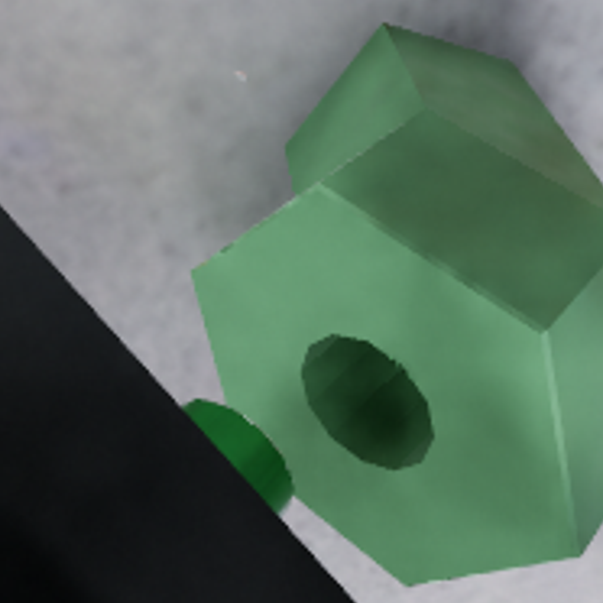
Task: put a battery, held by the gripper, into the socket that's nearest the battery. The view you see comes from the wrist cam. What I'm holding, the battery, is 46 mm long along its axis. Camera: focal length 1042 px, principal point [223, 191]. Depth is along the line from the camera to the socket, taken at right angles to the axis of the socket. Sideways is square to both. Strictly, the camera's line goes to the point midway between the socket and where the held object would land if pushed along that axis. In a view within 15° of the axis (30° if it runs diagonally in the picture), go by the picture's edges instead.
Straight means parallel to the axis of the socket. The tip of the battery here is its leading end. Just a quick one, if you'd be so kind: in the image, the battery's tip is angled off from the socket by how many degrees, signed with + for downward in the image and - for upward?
-5°
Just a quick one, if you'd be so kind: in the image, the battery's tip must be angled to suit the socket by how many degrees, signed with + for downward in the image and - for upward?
+5°
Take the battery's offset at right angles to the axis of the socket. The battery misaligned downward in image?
No
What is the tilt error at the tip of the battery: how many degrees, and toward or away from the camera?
6° toward the camera
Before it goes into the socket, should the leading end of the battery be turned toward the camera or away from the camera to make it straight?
away
